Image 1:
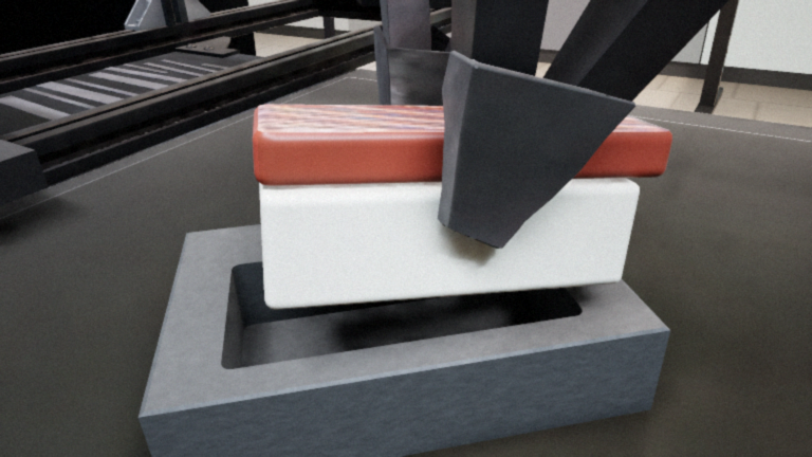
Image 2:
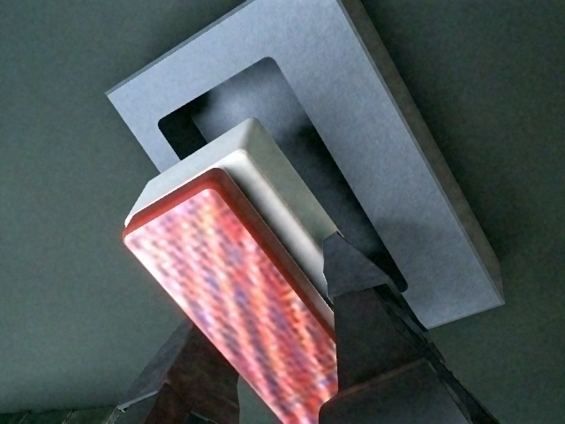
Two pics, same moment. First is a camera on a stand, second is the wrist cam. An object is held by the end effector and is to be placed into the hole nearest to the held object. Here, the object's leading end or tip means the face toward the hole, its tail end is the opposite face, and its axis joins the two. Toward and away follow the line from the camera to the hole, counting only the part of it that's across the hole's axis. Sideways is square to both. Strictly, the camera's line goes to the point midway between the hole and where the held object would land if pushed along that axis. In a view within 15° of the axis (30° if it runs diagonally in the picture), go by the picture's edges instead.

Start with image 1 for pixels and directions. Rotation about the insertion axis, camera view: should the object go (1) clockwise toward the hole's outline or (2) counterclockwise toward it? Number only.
1

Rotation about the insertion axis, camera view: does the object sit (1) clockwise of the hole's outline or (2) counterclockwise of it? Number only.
2

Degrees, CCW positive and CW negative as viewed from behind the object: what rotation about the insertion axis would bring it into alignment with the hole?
-2°

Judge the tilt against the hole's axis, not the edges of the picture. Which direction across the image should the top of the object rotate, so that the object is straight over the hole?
Left

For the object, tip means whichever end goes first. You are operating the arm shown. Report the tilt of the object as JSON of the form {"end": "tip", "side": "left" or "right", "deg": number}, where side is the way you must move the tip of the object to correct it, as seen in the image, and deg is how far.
{"end": "tip", "side": "right", "deg": 4}

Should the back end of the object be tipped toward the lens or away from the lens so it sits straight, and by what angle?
Toward the lens, 7°

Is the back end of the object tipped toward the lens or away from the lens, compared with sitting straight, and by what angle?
Away from the lens, 7°

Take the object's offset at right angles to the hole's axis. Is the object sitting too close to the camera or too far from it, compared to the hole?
Too close

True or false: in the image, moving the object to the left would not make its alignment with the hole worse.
True

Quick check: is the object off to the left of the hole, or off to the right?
It's off to the right.
